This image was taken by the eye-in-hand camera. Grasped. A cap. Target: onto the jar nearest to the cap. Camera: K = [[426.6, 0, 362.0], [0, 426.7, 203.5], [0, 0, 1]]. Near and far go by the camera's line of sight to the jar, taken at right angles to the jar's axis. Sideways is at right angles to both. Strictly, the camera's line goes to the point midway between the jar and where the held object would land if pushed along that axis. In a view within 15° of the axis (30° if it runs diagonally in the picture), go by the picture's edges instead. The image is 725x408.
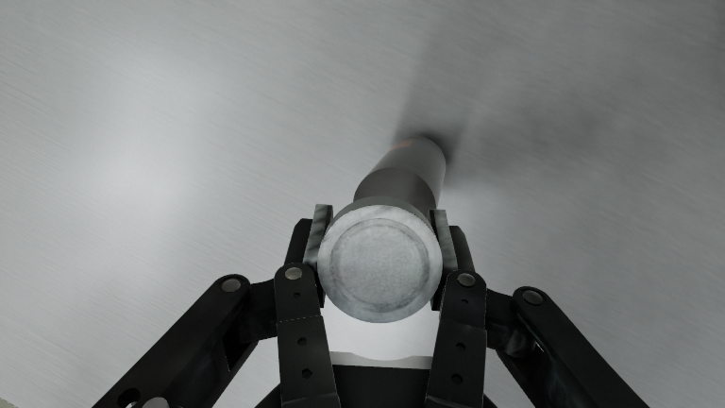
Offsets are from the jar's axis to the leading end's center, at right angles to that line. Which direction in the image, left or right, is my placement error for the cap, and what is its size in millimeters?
Right, 2.4 mm
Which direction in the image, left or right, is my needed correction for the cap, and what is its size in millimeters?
Left, 2.4 mm
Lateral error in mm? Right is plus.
2.4 mm
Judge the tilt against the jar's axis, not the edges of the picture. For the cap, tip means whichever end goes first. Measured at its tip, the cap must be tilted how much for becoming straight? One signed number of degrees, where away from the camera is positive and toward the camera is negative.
-9°
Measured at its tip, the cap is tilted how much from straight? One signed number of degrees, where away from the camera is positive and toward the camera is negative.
+9°
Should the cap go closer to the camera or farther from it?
Farther
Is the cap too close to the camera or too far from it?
Too close
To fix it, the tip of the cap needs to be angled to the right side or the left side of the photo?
It needs to be angled to the right side.
